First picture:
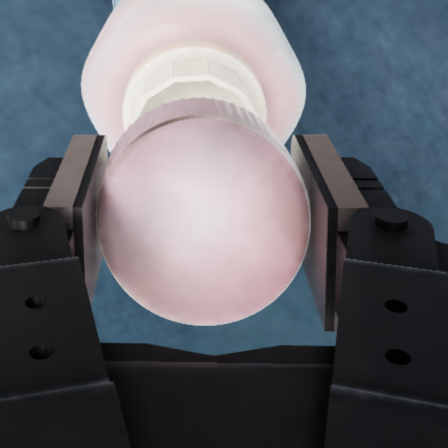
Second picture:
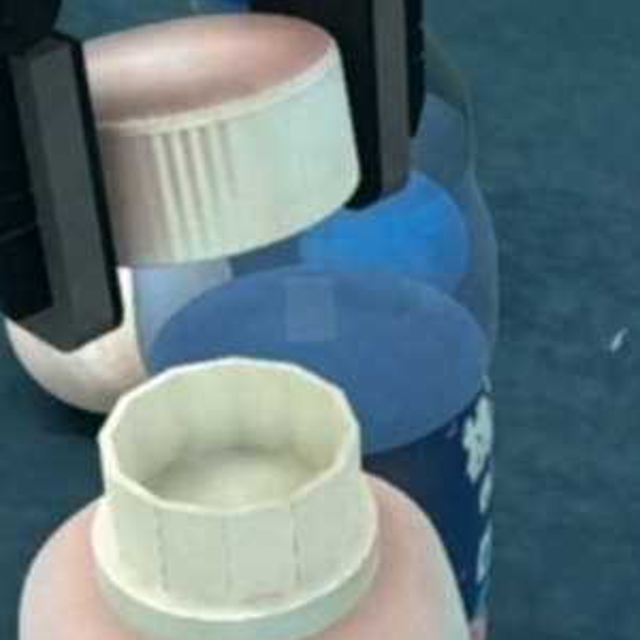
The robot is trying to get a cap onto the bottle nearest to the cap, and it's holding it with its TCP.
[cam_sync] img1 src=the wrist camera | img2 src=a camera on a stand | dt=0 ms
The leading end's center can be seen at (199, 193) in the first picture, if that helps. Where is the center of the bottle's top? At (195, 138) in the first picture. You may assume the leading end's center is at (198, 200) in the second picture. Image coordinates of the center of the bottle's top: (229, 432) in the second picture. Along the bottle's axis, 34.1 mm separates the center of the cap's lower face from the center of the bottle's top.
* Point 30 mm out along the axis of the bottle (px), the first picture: (197, 197)
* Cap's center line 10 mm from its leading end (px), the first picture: (200, 209)
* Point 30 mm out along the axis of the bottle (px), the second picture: (214, 238)
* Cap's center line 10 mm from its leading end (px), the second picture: (182, 124)
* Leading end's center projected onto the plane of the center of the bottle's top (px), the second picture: (216, 421)
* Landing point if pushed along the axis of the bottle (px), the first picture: (196, 127)
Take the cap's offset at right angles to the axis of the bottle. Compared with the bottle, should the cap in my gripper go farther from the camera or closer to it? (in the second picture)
It should go closer to the camera.
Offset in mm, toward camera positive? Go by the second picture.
-3 mm
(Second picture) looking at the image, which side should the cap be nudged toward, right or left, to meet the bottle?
right
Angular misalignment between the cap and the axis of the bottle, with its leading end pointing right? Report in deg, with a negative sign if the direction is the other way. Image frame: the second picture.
+6.3
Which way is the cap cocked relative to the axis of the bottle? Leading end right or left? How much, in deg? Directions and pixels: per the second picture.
6.3° right
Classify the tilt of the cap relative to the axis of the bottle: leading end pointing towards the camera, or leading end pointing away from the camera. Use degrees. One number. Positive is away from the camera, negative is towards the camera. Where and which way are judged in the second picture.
-9.7
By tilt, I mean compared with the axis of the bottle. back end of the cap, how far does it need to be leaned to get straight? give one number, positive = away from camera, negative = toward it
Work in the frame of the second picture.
-9.7°
